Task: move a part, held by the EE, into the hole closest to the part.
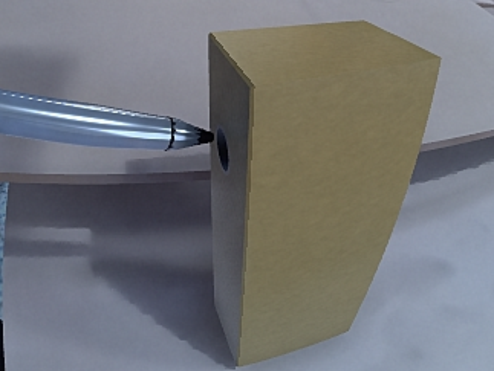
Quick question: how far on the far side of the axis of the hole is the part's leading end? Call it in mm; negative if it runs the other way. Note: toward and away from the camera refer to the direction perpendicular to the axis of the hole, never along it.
2
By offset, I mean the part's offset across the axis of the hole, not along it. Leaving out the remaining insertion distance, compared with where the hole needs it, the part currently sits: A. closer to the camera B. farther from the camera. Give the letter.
B
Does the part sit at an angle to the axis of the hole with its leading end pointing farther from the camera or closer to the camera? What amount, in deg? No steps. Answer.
farther, 13 deg
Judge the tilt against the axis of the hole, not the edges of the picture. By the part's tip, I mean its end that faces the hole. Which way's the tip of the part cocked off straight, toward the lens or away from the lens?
Away
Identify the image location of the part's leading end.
(212, 137)
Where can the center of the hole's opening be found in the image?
(222, 149)
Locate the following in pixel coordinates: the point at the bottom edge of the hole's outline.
(225, 171)
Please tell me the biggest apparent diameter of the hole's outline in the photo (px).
44 px
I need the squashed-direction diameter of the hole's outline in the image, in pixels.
10 px
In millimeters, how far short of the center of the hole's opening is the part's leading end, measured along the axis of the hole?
1 mm
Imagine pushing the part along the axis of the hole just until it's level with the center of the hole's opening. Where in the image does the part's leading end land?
(217, 136)
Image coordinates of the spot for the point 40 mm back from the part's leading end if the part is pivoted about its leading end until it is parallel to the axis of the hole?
(28, 156)
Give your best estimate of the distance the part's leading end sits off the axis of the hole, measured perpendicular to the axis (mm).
4 mm
